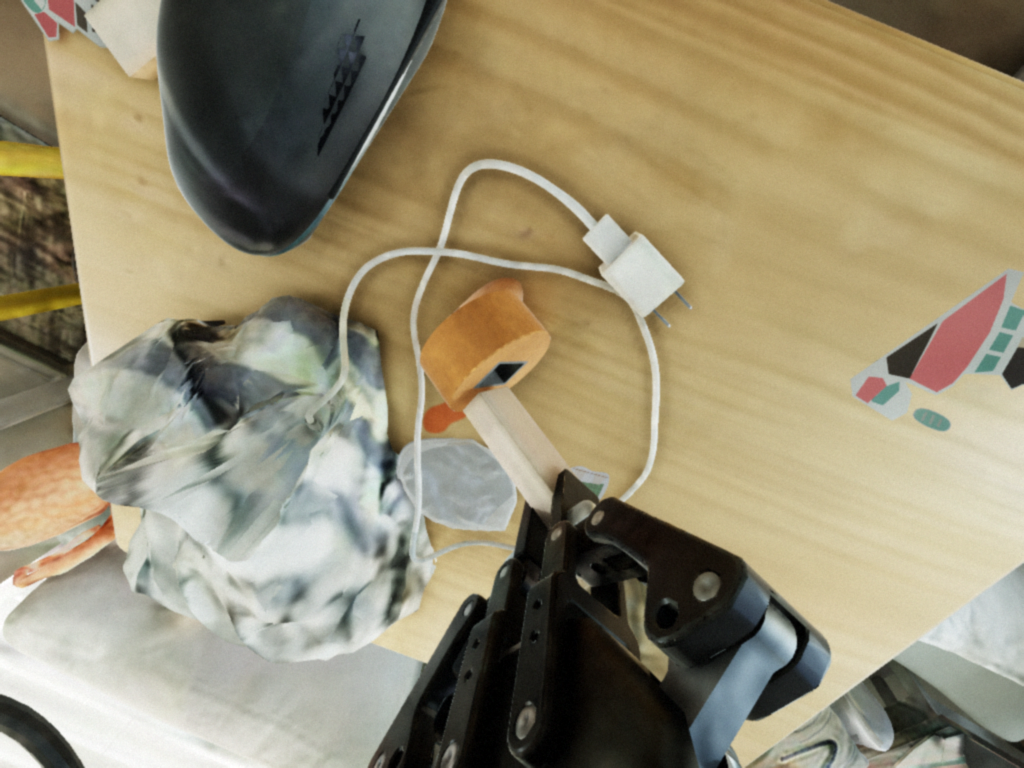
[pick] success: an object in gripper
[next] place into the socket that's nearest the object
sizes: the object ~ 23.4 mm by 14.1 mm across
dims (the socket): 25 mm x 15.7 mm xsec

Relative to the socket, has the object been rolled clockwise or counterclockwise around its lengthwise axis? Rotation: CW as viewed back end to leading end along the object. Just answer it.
Counterclockwise
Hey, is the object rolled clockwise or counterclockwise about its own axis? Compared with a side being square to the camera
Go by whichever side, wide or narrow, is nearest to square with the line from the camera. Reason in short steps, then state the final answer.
Across its leading end, its midline runs from [477, 406] to [494, 388]
Square to the camera, that would run from [473, 406] to [497, 388]
So it's rolled about 35° counterclockwise
Answer: Counterclockwise
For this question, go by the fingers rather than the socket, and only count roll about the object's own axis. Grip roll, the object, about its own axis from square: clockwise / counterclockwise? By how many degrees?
8 deg counterclockwise
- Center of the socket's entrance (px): [502, 374]
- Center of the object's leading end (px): [485, 397]
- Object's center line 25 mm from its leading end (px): [516, 439]
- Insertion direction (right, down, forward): [-0.58, -0.77, 0.27]
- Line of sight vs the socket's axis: 73 deg
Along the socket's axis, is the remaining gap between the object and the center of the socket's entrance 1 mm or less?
No
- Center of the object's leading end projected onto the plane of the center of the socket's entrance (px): [479, 390]
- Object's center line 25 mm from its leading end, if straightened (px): [516, 439]
